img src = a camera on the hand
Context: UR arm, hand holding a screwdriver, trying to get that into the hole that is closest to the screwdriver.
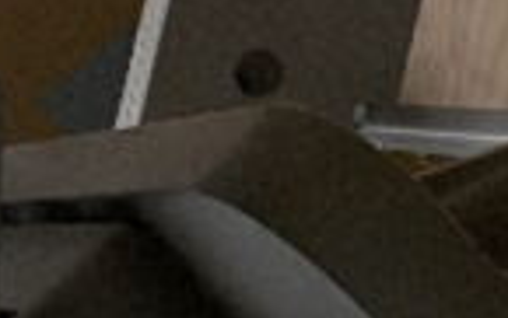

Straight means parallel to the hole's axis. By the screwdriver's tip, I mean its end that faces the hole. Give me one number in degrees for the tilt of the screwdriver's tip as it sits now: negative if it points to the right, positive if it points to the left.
+7°

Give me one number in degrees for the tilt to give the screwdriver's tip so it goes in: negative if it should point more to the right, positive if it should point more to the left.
-7°

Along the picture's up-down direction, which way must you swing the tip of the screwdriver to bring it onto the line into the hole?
Downward

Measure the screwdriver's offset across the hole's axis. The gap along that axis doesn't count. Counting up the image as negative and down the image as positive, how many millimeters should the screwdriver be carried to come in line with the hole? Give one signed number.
-7.0 mm

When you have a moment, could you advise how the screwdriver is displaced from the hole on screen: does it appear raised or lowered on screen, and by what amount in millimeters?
Lowered, 7.0 mm

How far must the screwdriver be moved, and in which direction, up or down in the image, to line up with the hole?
7.0 mm up

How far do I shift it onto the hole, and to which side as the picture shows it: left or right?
12.5 mm to the left
